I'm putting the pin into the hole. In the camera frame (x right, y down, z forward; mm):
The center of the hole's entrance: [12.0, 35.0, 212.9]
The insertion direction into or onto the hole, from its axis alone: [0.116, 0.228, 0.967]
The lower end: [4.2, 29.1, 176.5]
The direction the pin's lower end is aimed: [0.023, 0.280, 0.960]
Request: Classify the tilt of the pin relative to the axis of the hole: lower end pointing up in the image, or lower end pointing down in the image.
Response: down

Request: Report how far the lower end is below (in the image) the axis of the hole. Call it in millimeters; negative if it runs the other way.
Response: +3

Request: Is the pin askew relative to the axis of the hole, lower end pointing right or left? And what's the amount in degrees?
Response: 5.3° left

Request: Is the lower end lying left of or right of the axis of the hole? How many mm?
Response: 3 mm left
